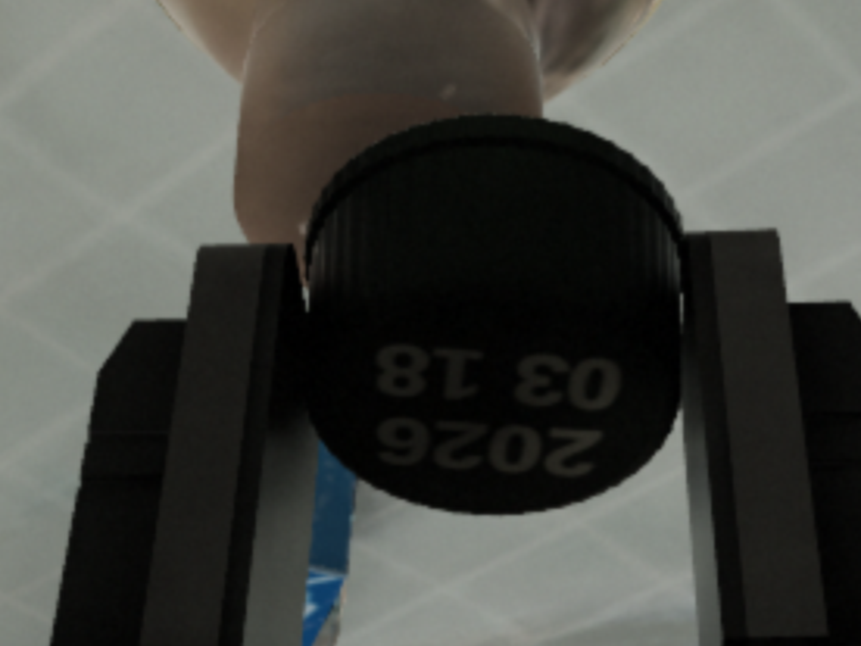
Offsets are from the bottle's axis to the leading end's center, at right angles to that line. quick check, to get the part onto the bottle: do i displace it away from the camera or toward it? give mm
toward the camera, 1 mm

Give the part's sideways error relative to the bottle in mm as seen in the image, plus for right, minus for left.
+9 mm
